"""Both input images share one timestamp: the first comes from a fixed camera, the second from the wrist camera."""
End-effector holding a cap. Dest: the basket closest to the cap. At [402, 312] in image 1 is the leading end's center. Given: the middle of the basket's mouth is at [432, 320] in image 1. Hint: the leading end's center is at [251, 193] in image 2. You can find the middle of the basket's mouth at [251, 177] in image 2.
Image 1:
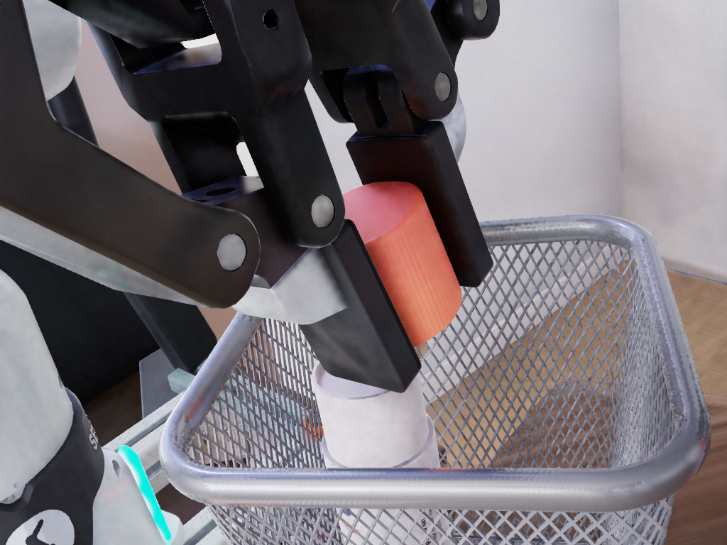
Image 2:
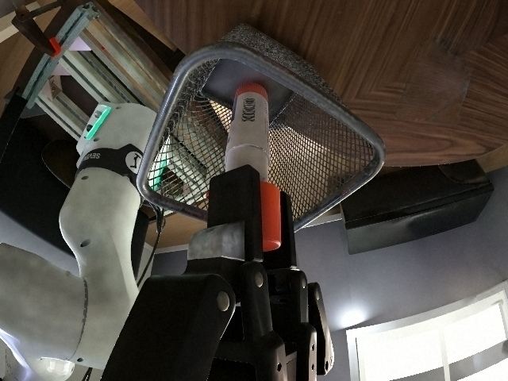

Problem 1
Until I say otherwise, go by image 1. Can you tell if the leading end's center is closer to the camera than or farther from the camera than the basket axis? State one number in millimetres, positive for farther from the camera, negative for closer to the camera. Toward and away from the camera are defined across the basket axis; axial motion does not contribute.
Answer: -1.6

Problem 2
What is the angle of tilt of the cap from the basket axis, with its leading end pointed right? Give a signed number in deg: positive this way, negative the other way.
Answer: 12

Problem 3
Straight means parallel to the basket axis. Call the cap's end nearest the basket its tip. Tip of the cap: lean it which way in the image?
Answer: Left

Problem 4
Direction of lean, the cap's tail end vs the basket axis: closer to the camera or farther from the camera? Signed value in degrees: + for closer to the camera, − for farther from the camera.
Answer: 4

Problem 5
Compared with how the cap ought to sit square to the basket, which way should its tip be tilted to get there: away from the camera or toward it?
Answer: Toward it

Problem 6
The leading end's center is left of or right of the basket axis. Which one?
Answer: left

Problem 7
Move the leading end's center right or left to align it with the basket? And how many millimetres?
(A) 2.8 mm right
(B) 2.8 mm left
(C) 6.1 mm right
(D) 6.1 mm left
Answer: C
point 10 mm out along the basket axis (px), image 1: [426, 280]
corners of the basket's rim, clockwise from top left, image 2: [200, 42], [388, 156], [275, 240], [138, 197]
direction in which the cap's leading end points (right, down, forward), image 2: [0.01, -0.90, 0.44]
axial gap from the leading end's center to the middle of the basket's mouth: 4.1 mm
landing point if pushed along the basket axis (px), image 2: [251, 186]
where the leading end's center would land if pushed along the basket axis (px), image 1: [405, 328]

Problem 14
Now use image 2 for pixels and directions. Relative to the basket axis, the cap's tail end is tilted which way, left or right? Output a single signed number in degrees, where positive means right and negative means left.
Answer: 0

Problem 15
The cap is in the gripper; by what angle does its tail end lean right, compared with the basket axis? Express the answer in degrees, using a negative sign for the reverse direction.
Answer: 0
